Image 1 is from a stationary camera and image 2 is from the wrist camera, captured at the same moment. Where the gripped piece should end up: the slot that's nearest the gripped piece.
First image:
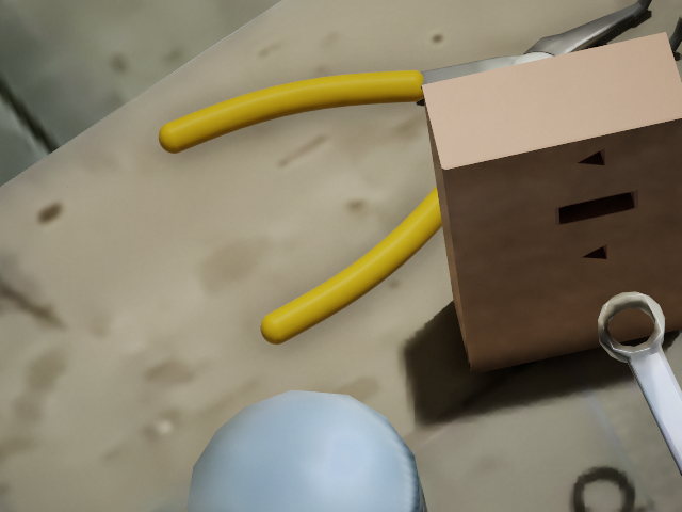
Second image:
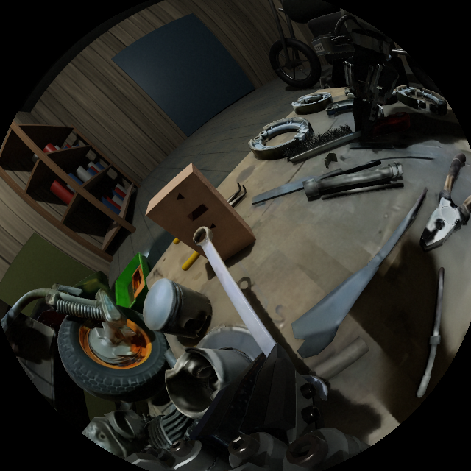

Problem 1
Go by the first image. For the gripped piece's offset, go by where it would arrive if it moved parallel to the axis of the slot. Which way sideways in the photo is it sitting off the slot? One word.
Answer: left
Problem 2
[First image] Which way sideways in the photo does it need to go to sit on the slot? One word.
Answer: right
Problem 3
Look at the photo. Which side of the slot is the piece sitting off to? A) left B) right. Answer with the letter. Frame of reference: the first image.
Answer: A
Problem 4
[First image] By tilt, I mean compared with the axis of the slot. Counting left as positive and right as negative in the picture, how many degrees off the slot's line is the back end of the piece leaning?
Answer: -9°
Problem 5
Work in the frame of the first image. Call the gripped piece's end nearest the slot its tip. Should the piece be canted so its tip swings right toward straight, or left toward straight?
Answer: Right
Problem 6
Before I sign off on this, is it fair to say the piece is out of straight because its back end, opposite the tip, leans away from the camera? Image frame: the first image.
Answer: Yes
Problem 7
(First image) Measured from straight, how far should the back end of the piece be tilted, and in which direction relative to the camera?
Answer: 9°, toward the camera
